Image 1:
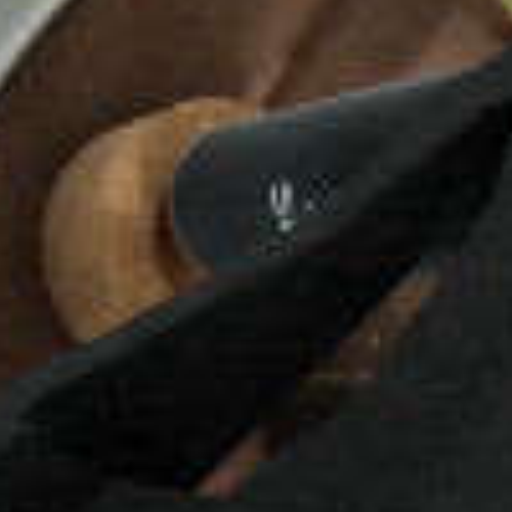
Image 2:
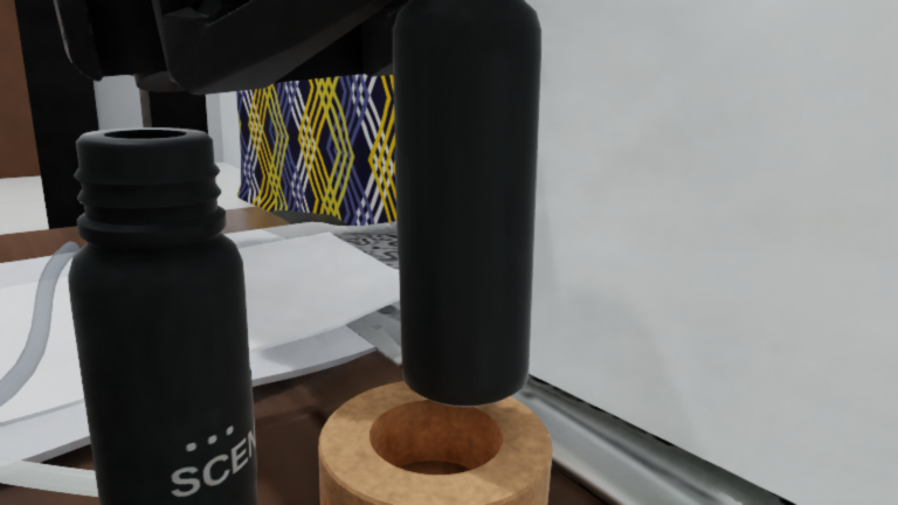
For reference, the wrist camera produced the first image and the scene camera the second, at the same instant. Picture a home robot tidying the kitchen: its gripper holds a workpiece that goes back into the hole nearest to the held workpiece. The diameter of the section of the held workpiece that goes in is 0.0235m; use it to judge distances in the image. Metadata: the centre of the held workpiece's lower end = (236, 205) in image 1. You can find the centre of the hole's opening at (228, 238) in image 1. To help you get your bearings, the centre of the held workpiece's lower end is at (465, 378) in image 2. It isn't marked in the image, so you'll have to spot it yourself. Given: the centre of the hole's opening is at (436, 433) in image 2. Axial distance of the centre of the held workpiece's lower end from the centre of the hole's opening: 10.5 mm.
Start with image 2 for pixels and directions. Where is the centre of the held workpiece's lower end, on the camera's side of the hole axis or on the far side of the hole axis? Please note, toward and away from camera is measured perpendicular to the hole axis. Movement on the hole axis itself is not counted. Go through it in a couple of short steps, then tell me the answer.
Image 2: leading end at (465, 378), hole at (436, 433)
Image 1: leading end at (236, 205), hole at (228, 238)
Let g be the gap along the axis, d the offset away from image 2's camera, and s the offset to the right in image 2
s ≈ 5.0 mm
In image 2 it looks 10.1 mm out along the axis: 0.84 g + 0.54 d - 0.01 s = 10.1
In image 1 it looks 1.8 mm out along the axis: 0.45 g - 0.88 d - 0.13 s = 1.8
Solving: g = 10.4 mm, d = 2.6 mm
=> far side
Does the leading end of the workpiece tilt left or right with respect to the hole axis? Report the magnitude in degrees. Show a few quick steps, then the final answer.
Leading end at (465, 378)
50 mm back along its center line: (466, 105)
If it were straight, that would be at (478, 105)
The difference has a component of 11.9 px left
At about 6.11 px/mm, that's 11.9 / 6.11 = 1.9 mm
Its rear end leans asin(1.9 / 50) = 2° that way, so its leading end points right
=> right, 2 degrees
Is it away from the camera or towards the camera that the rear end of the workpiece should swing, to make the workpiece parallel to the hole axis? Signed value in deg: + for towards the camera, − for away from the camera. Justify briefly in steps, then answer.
If it were straight, the workpiece would be seen about 62° from end-on
It's seen about 61° from end-on
Its rear end leans 62 - 61 = 1° towards the camera, so its leading end points away from the camera
=> -1
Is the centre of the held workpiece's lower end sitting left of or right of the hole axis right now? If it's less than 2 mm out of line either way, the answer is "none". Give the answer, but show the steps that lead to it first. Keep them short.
Leading end at (465, 378), hole at (436, 433)
Gap along the axis ≈ 10.5 mm
Pushed straight in, it lands at (463, 427)
Its miss has a component of 26.4 px right
Scale that way ≈ 5.26 px/mm
Offset = 26.4 / 5.26 = 5.0 mm
=> right
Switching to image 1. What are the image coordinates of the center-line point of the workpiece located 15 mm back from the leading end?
(290, 198)
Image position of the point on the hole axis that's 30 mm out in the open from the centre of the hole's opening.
(329, 223)
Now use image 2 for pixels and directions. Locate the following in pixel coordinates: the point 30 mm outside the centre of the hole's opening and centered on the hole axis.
(441, 283)
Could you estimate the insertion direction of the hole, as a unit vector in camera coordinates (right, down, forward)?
[-0.03, 0.96, 0.29]
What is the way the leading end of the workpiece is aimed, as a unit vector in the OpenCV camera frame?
[0.00, 0.95, 0.31]
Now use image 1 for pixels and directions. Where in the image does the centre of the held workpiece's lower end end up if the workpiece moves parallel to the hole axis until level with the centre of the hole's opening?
(205, 211)
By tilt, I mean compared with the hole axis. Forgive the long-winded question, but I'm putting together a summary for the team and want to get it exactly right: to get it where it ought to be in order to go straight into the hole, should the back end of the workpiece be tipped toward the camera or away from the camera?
Toward
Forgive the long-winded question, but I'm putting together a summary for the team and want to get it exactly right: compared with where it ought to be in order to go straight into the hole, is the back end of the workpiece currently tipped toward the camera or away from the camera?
Away
